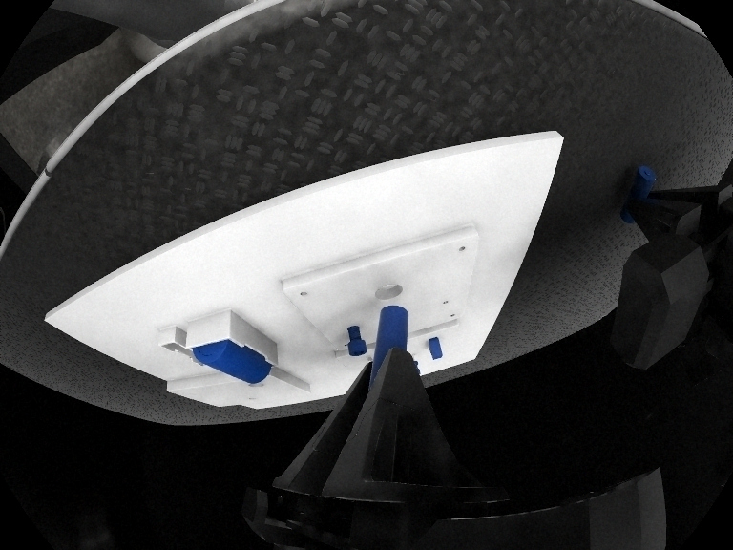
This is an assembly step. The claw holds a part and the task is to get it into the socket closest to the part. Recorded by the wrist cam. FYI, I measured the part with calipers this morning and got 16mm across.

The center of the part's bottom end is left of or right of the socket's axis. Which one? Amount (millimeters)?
left, 0.3 mm

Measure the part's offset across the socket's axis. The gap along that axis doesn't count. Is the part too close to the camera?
Yes.

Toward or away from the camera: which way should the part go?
Away from the camera

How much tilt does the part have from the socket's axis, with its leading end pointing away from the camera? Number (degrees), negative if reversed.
+17

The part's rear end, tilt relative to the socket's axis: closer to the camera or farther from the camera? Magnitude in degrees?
closer, 17 degrees

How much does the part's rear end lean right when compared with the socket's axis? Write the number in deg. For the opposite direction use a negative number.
-16

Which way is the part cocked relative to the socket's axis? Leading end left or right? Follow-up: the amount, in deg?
right, 16 degrees

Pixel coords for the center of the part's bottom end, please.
[394, 314]

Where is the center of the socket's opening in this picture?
[388, 292]

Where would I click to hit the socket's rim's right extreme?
[402, 288]

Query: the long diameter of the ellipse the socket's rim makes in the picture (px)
29 px

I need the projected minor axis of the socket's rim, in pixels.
14 px

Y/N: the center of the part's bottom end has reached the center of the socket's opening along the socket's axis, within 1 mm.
no

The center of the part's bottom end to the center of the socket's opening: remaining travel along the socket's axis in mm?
17.7 mm

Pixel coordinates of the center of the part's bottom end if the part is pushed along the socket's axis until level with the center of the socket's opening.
[387, 287]

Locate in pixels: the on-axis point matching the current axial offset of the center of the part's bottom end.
[396, 318]

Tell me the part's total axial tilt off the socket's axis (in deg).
23 degrees
